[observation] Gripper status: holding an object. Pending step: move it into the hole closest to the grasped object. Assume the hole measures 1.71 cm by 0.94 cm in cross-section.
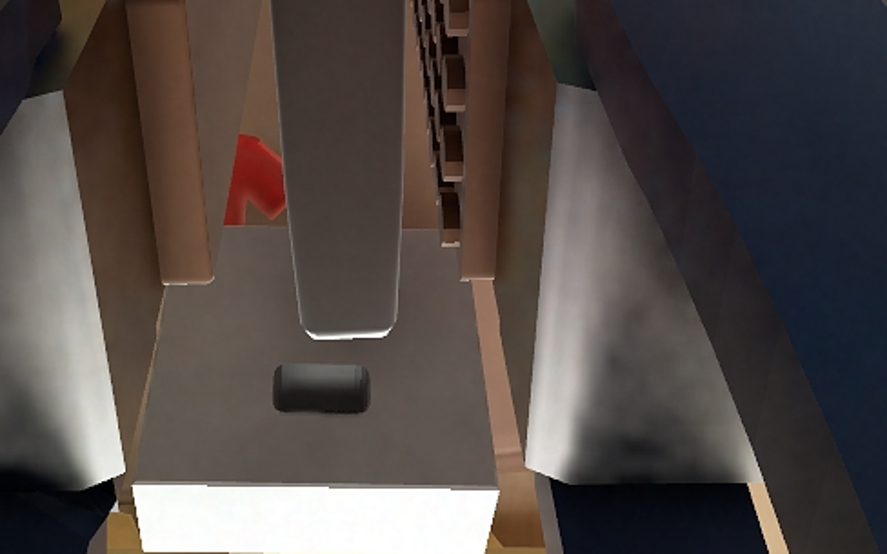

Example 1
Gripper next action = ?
Tilt the object's back end 3 degrees right and 6 degrees away from the camera, pivoting on its leading end. Shift the object 3.9 mm left and 3.7 mm away from the camera. Then slide it straight in.
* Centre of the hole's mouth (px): [321, 388]
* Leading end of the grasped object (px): [348, 320]
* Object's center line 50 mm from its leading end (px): [341, 110]
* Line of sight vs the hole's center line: 32 degrees
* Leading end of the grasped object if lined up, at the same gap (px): [325, 299]
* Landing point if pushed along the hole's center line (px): [343, 409]
